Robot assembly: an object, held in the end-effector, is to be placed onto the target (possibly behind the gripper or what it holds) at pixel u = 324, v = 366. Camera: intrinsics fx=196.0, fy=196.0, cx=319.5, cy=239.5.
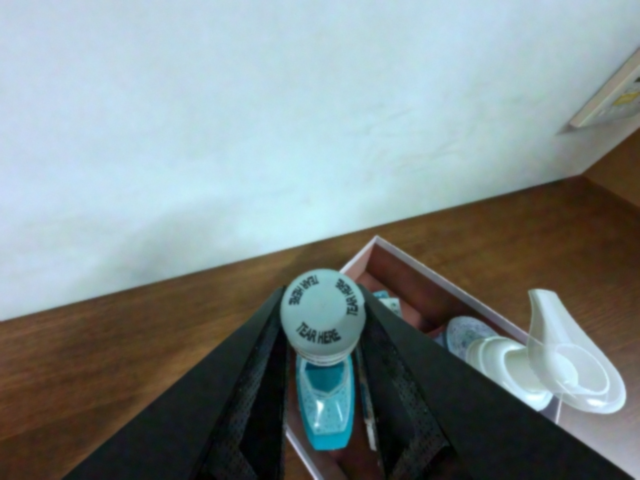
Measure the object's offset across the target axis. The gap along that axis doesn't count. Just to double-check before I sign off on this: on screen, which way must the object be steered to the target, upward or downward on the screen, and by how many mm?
Downward, 15 mm
